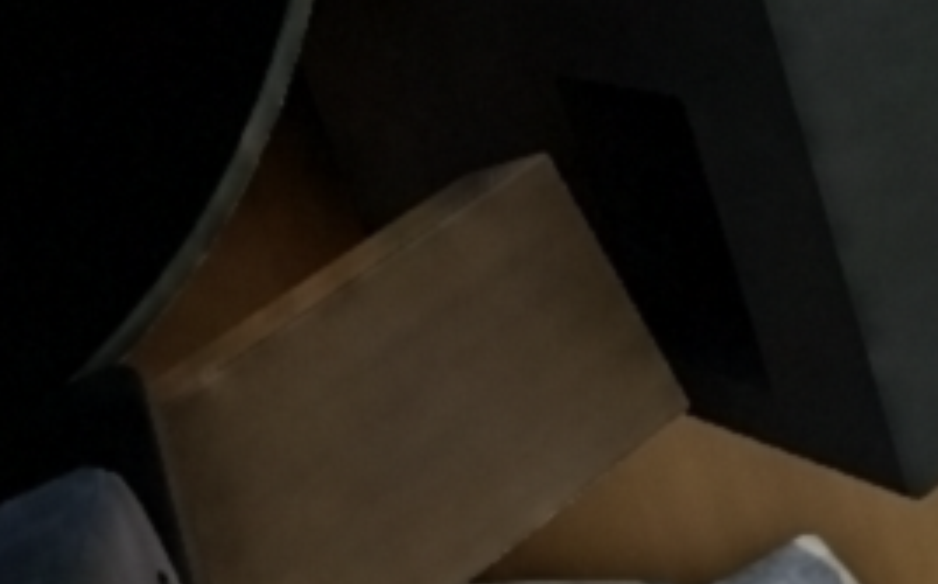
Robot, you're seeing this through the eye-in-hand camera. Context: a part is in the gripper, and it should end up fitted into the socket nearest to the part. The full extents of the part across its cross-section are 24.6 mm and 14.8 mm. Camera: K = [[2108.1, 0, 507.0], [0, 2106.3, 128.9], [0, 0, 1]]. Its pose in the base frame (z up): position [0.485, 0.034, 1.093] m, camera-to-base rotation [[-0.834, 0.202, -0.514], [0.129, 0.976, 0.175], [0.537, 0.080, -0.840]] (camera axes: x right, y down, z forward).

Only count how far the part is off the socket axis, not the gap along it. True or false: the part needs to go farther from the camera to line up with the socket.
False

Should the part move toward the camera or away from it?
toward

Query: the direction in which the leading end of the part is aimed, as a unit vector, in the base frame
[-0.95, -0.30, -0.03]

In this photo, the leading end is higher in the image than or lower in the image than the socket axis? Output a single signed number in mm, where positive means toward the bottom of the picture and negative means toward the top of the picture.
0

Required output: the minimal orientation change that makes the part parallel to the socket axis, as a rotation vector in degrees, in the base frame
[0, 2, -3]

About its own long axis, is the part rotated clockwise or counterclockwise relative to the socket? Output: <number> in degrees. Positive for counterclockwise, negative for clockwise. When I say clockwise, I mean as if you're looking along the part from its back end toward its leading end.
16

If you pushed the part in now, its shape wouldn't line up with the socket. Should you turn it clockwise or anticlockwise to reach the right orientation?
Turn it clockwise.

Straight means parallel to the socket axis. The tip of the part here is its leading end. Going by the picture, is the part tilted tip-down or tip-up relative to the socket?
tip-up

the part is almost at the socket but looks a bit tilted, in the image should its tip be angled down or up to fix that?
its tip should be angled down.

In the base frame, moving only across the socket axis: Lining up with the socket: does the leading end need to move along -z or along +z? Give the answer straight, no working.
+z

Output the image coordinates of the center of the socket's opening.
[661, 231]

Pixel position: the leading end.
[577, 286]

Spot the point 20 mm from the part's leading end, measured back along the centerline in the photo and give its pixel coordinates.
[396, 416]

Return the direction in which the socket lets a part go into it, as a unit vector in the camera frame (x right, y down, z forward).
[0.77, -0.44, 0.45]

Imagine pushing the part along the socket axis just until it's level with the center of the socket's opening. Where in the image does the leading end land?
[639, 247]

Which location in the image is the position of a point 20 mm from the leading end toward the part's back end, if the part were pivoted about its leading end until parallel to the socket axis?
[388, 404]
